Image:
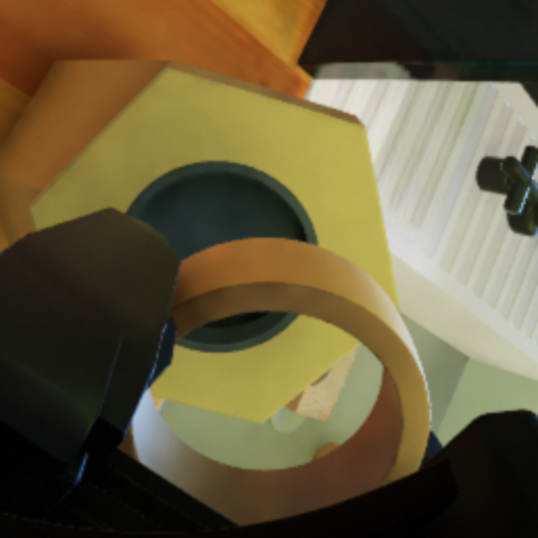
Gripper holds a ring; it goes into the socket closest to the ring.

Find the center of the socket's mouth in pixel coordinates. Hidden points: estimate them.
(216, 261)
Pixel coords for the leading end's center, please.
(265, 374)
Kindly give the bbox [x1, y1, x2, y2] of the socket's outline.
[124, 171, 309, 344]
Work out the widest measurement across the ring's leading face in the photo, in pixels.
289 px
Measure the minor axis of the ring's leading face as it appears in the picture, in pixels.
253 px
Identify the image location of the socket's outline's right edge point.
(309, 263)
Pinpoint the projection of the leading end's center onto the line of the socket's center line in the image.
(201, 436)
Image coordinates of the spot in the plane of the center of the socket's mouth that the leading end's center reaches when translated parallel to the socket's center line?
(256, 217)
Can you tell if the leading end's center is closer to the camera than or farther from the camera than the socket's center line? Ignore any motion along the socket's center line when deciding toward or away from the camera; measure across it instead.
closer
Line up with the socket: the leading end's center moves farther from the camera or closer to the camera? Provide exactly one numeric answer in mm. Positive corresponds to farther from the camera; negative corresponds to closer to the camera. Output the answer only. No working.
+10.6
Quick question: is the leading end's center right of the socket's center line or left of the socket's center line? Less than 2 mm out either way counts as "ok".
right
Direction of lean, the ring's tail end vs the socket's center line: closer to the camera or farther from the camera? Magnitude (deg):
0°
